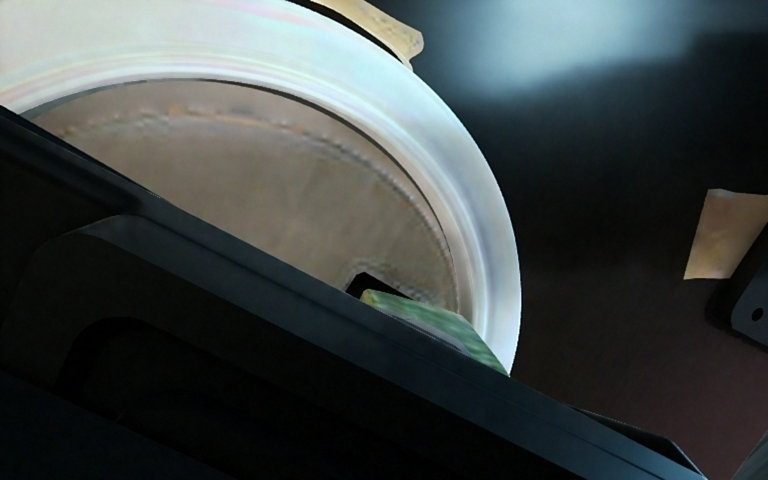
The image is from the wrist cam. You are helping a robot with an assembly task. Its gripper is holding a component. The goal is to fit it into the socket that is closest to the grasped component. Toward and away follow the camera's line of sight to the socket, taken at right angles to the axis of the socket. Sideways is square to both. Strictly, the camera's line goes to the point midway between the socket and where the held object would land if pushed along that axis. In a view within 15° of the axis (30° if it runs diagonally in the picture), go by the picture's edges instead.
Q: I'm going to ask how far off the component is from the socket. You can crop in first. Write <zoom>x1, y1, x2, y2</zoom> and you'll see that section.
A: <zoom>150, 80, 540, 470</zoom>
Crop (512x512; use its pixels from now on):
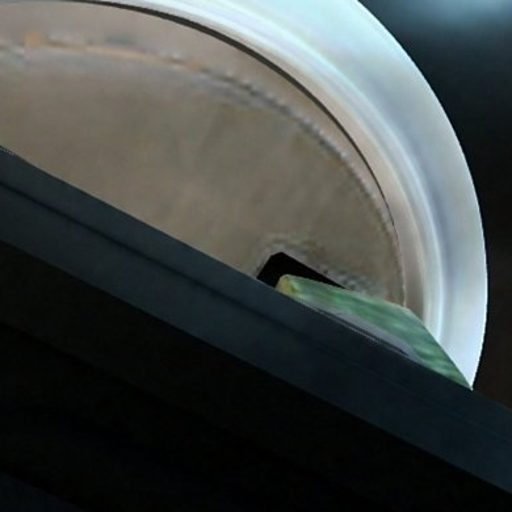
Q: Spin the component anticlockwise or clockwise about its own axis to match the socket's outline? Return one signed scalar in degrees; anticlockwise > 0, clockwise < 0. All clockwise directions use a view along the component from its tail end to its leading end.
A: -13
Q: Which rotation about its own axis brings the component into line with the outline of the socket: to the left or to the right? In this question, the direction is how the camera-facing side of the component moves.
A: Right
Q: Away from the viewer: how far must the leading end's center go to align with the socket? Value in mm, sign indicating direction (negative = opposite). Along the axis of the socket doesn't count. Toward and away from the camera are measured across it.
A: 7
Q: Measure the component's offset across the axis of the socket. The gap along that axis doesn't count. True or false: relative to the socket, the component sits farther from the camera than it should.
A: False
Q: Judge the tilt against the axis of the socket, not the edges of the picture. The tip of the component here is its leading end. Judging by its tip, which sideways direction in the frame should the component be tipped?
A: Left
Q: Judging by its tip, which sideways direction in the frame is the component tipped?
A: Right
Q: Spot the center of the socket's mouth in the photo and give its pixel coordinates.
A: (291, 349)
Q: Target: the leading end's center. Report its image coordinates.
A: (318, 352)
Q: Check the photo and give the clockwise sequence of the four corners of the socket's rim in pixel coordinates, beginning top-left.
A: (275, 247), (394, 314), (305, 440), (180, 387)
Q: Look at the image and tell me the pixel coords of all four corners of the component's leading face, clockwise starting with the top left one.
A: (280, 268), (412, 306), (352, 427), (223, 400)
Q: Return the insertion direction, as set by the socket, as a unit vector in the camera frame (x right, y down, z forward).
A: [-0.30, -0.33, 0.90]
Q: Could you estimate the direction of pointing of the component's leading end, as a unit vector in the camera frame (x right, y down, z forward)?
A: [-0.25, -0.35, 0.90]
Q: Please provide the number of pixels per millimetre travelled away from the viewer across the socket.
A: 3.8
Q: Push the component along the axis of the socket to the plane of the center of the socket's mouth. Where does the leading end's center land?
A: (296, 316)
